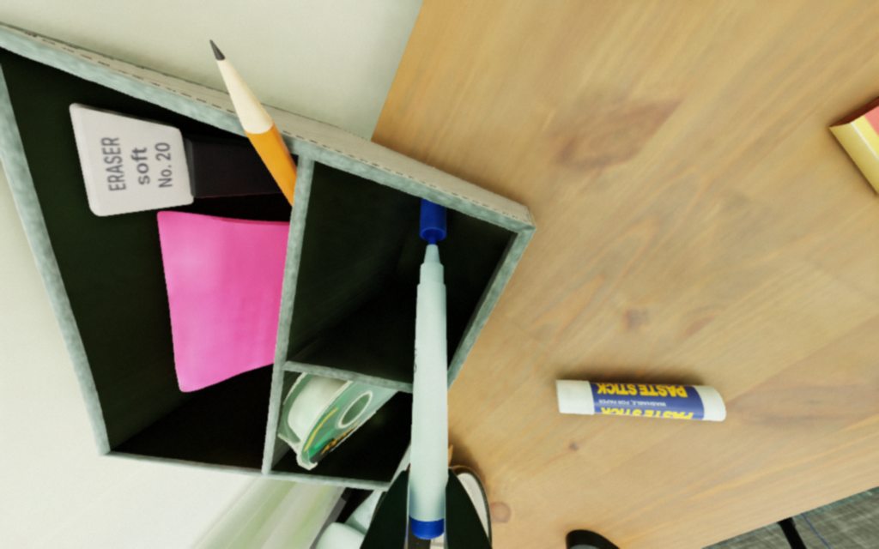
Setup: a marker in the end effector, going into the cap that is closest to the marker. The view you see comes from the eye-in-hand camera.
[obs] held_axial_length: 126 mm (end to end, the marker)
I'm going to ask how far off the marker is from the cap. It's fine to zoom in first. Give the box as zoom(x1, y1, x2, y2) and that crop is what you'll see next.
zoom(390, 200, 490, 300)
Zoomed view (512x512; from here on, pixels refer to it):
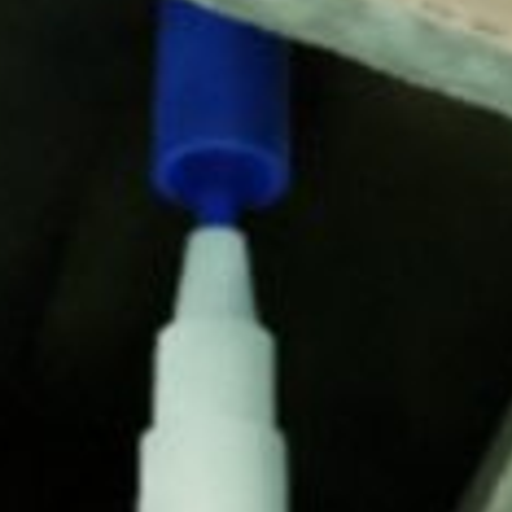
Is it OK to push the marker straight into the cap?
Yes. It's lined up and straight, so slide it straight in.
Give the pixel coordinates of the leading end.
(217, 193)
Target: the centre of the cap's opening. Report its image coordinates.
(220, 179)
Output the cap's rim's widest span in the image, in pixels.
111 px
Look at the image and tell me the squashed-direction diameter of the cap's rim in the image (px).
58 px
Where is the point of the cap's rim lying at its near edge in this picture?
(220, 148)
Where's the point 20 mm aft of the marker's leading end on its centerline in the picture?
(214, 359)
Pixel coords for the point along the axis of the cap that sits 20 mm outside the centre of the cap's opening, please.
(216, 345)
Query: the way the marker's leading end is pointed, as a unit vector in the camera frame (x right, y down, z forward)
[0.00, -0.91, 0.40]
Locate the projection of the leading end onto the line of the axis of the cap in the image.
(219, 194)
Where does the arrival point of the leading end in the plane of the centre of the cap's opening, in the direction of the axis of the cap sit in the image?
(217, 177)
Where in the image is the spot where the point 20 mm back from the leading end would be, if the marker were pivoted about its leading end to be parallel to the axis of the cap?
(213, 361)
